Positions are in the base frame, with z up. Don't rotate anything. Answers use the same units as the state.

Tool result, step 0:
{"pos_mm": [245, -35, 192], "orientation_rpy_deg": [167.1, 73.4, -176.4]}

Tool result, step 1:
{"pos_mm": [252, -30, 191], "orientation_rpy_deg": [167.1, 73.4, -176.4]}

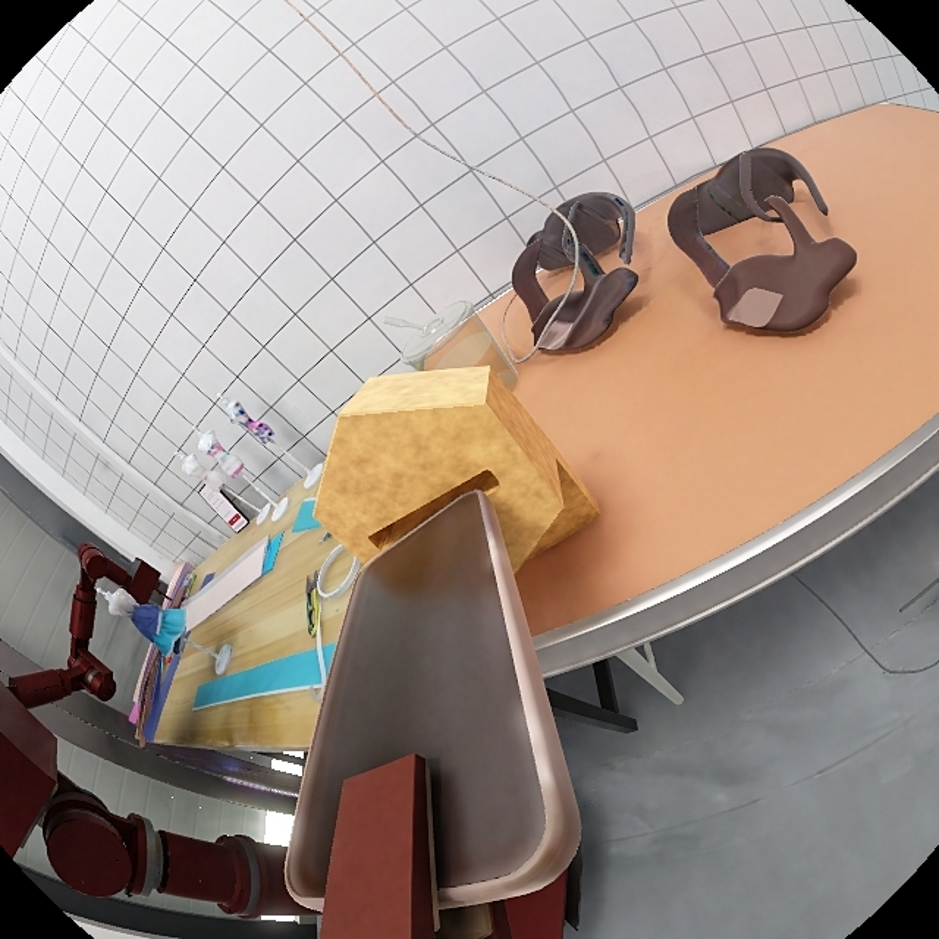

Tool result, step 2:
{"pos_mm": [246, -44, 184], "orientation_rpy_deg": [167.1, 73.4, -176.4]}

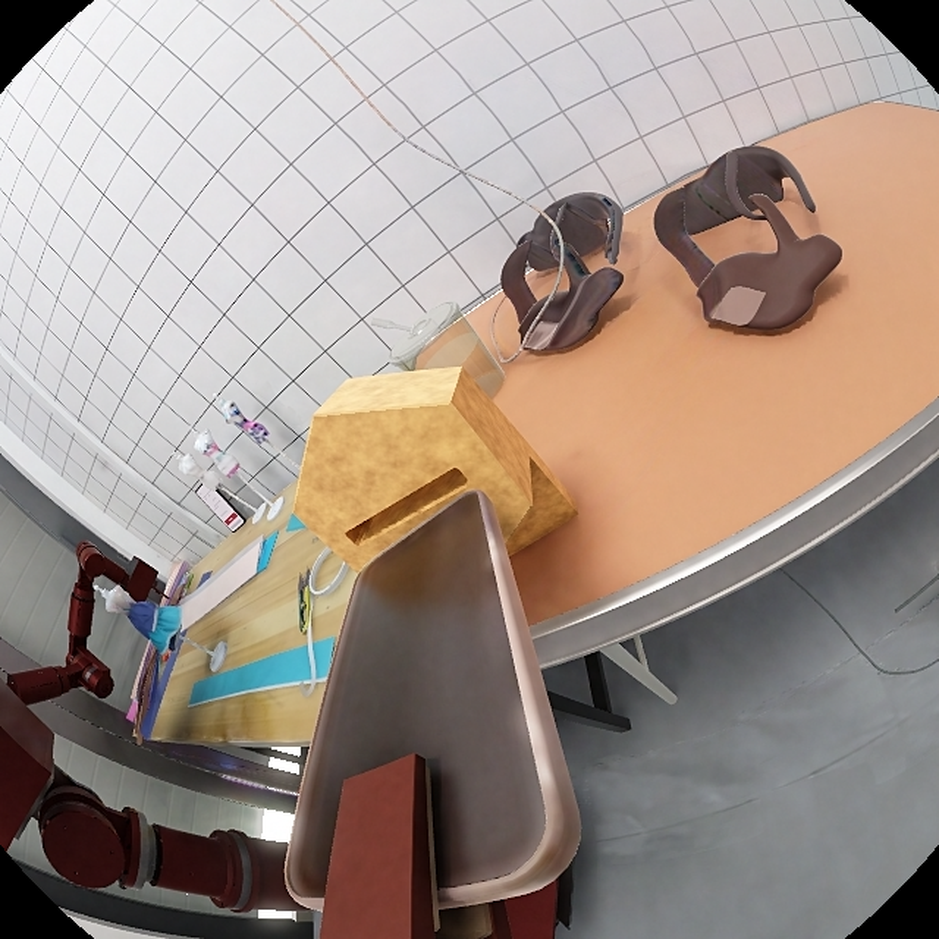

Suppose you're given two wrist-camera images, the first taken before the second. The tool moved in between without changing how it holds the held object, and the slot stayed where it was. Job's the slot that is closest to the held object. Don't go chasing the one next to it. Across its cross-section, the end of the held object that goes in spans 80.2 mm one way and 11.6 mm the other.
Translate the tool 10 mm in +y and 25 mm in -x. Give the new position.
[221, -34, 184]
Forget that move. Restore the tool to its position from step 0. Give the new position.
[245, -35, 192]
